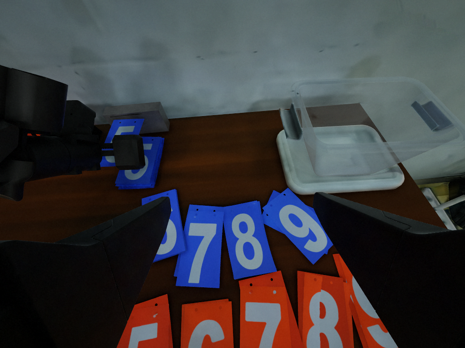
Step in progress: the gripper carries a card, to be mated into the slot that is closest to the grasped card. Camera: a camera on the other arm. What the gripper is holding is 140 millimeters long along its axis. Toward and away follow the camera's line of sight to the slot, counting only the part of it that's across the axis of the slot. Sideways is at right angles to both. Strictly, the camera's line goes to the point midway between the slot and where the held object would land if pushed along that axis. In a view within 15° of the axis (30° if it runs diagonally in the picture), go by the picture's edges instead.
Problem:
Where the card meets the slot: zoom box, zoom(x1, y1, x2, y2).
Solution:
zoom(70, 110, 170, 210)
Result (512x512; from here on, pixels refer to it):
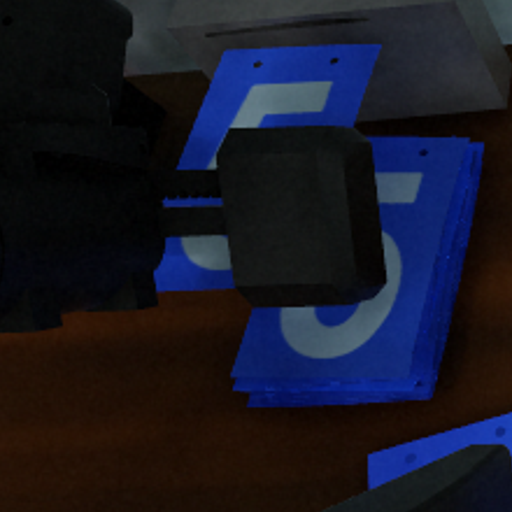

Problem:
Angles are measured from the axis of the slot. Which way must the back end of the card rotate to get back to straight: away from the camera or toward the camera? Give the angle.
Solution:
Toward the camera, 3.0°

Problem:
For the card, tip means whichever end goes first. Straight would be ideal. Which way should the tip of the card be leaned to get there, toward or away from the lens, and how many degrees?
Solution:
Away from the lens, 3.0°
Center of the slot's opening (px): [286, 26]
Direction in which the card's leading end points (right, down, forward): [-0.03, -0.87, 0.49]
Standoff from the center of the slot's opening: 11.7 mm
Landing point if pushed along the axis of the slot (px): [307, 29]
